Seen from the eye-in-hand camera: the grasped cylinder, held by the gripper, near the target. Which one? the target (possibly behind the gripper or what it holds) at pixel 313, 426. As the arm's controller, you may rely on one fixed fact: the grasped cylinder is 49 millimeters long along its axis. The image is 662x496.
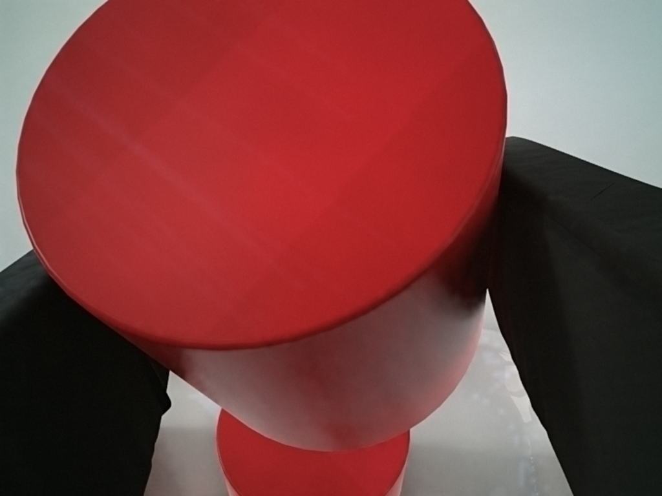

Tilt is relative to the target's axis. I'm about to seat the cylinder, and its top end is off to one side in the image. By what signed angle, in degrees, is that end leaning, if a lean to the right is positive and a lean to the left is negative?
-10°

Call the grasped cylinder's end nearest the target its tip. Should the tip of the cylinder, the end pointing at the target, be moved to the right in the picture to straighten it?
No

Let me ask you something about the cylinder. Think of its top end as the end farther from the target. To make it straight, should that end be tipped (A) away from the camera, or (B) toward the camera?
A

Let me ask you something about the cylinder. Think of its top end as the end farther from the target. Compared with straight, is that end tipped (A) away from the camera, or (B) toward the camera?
B

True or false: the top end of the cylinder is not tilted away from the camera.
True

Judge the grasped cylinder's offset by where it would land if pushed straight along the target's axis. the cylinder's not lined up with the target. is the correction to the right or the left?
to the left

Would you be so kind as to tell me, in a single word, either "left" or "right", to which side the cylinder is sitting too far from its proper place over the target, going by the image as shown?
right

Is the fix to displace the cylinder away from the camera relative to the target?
Yes

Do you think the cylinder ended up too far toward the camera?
Yes
